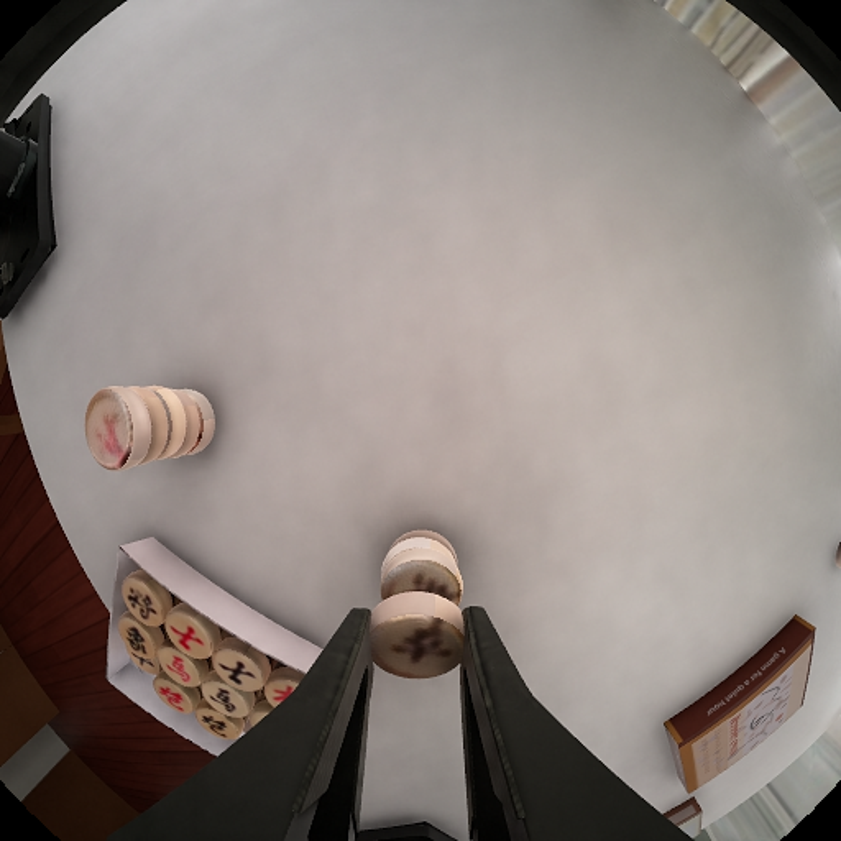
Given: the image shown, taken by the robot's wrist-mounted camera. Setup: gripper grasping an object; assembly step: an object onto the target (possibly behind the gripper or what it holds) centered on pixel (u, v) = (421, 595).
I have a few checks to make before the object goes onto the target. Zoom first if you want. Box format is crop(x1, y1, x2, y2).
crop(340, 510, 510, 680)
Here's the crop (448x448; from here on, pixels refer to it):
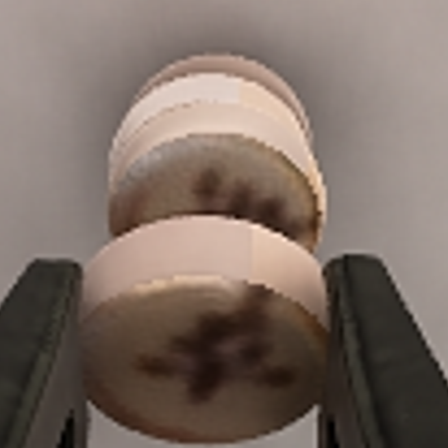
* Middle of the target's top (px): [215, 226]
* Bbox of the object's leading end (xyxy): [76, 208, 332, 384]
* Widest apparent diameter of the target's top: 216 px
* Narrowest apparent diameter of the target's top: 176 px
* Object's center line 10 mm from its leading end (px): [202, 372]
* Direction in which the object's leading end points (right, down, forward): [0.01, -0.23, 0.97]
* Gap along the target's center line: 0.0189 m
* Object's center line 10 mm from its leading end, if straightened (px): [201, 362]
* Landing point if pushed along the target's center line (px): [209, 215]
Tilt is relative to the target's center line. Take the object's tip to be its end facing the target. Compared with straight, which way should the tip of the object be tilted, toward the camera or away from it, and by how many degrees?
Away from the camera, 8.5°
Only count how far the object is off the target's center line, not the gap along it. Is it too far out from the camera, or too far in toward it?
Too far in toward the camera, 1.5 mm.
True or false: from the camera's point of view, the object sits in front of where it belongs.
True
